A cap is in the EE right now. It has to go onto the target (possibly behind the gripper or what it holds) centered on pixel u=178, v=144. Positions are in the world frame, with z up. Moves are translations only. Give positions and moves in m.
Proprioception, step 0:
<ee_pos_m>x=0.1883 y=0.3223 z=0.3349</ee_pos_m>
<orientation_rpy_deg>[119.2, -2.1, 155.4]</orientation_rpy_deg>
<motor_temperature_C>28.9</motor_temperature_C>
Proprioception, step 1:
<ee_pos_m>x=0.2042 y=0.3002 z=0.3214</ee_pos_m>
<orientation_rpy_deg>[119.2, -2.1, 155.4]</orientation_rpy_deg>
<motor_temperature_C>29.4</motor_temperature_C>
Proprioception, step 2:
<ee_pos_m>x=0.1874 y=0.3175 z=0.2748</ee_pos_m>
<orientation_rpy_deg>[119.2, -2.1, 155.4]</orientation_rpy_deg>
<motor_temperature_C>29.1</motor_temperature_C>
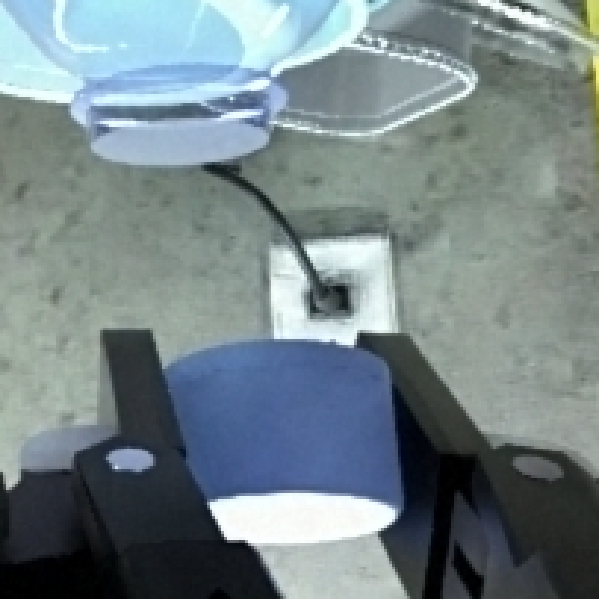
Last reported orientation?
[119.2, -2.1, 155.4]
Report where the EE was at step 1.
x=0.2042 y=0.3002 z=0.3214
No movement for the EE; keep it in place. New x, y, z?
x=0.1874 y=0.3175 z=0.2748
